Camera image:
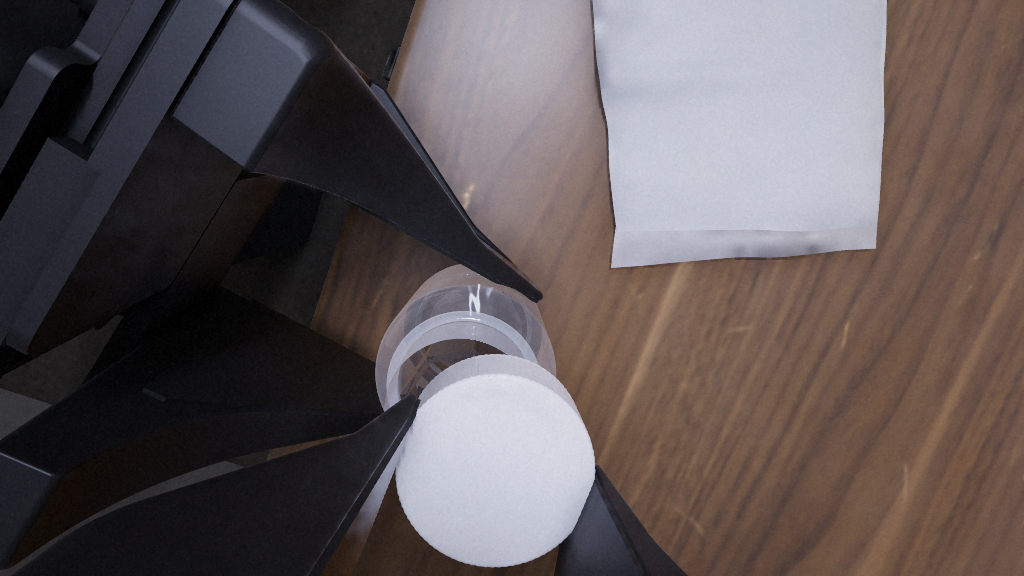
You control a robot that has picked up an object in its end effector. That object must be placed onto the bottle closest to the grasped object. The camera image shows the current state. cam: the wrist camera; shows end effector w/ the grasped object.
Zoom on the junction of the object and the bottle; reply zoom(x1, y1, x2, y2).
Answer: zoom(330, 206, 700, 576)
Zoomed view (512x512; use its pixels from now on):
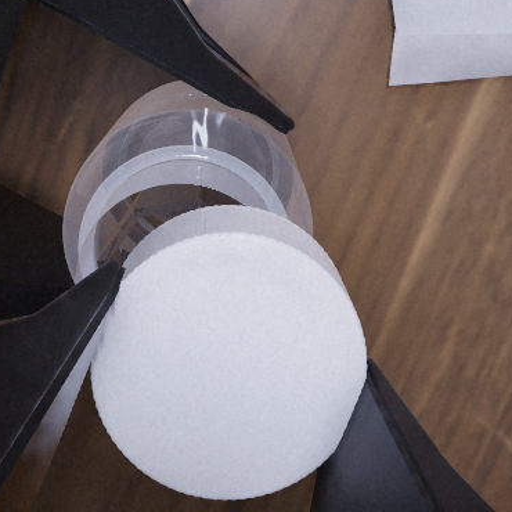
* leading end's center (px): [228, 323]
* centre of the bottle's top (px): [181, 279]
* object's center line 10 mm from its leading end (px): [228, 348]
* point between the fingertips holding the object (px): [233, 351]
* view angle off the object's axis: 19°
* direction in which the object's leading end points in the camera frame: [-0.03, -0.10, 0.99]
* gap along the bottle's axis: 3.5 mm

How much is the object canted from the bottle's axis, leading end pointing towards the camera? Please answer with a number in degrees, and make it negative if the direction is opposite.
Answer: -4

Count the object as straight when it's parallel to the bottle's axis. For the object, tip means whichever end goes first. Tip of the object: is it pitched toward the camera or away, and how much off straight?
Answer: Away, 4°

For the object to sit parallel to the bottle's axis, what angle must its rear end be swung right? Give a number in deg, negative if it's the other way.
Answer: 0

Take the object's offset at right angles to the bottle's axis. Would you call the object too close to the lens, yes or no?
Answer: No

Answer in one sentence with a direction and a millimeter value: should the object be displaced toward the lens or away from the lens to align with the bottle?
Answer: It should be displaced 5.3 mm toward the lens.

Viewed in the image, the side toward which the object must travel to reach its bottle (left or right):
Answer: Left

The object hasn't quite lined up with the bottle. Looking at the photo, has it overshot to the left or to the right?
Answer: It has overshot to the right.
